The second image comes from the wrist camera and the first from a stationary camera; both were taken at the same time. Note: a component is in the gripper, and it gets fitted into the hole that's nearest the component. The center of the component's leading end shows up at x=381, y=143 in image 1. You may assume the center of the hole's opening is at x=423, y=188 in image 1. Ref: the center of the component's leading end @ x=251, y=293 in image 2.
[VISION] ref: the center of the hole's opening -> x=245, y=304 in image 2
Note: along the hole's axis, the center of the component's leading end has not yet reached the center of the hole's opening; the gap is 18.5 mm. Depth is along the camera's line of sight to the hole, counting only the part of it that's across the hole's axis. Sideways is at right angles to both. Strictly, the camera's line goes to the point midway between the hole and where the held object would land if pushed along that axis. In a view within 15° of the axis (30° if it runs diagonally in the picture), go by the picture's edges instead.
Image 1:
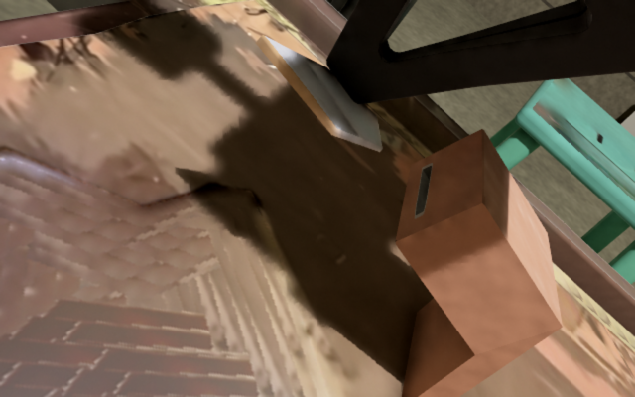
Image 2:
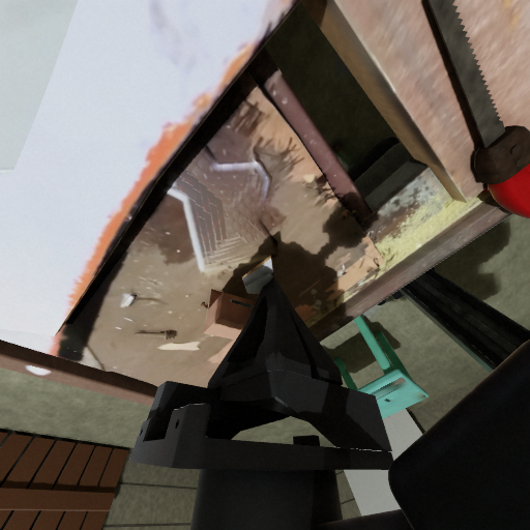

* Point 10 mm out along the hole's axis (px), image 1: x=404, y=160
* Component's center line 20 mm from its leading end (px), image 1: x=324, y=95
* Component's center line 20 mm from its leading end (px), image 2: x=259, y=277
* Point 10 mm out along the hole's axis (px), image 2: x=250, y=300
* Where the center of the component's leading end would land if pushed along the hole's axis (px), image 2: x=241, y=302
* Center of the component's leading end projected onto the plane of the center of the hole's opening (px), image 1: x=418, y=197
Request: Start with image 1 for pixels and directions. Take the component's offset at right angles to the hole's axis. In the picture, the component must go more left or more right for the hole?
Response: More right
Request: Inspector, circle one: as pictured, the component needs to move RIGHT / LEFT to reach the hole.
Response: Right
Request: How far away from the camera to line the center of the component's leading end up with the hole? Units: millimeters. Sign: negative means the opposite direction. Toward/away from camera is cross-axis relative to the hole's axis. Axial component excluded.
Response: 3
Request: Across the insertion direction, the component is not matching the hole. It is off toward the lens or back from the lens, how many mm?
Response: Toward the lens, 3 mm.
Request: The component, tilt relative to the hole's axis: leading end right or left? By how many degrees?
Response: 14 degrees right
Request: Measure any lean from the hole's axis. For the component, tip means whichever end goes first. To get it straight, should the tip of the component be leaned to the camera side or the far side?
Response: Lean it 4° to the camera side.
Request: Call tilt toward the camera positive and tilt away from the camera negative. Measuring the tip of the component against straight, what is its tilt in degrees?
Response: -4°
